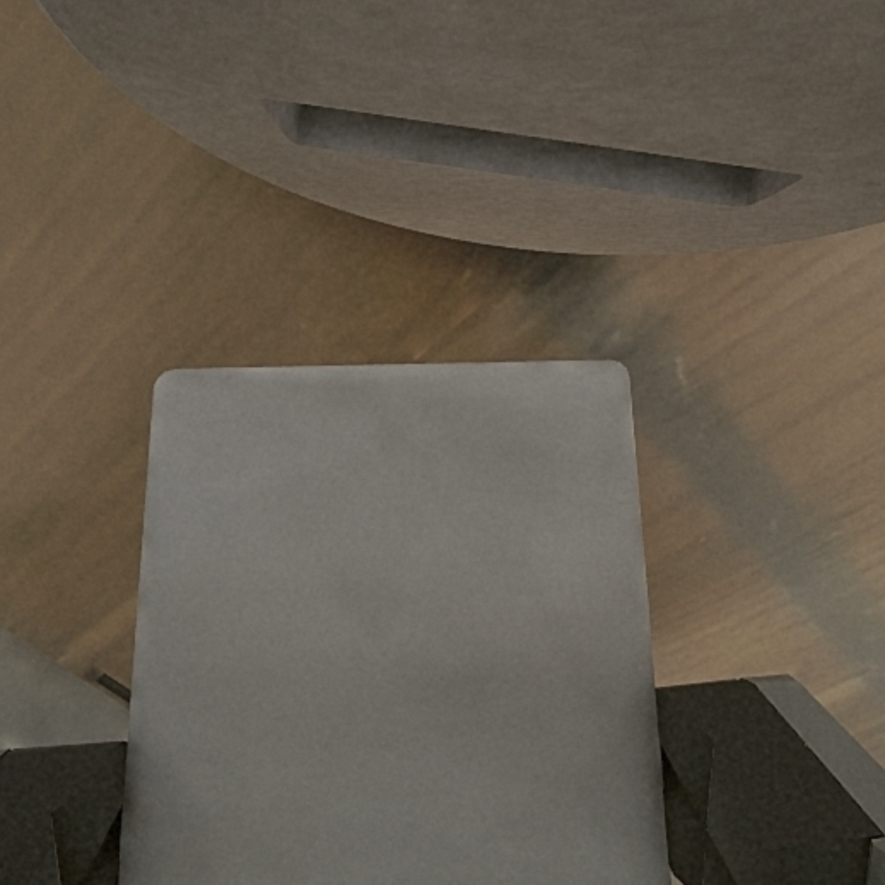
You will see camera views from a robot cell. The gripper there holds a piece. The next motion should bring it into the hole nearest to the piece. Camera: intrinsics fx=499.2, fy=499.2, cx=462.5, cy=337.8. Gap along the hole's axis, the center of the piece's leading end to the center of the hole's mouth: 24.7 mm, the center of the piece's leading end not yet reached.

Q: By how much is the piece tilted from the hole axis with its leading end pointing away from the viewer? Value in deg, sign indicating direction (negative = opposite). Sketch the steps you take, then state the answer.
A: If it were straight, the piece would be seen about 91° from end-on
It's seen about 86° from end-on
Its tail end leans 91 - 86 = 5° toward the viewer, so its leading end points away from the viewer
Final answer: 5
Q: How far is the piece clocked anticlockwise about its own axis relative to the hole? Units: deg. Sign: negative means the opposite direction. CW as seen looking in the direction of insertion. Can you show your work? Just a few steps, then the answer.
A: Across its leading end, its midline runs from (174, 359) to (618, 360)
Matched to the hole, that would run from (185, 360) to (627, 358)
So it's rolled about 6° clockwise
Final answer: -6
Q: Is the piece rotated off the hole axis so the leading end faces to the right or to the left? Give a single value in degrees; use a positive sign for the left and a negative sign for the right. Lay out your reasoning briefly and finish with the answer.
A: Leading end at (407, 359)
50 mm back along its center line: (404, 846)
If it were straight, that would be at (343, 808)
The difference has a component of 67.0 px to the right
At about 9.41 px/mm, that's 67.0 / 9.41 = 7.1 mm
Its tail end leans asin(7.1 / 50) = 8° that way, so its leading end points to the left
Final answer: 8
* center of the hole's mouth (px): (525, 158)
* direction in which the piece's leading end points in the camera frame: [-0.01, -0.99, 0.12]
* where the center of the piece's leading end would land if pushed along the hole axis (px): (438, 149)
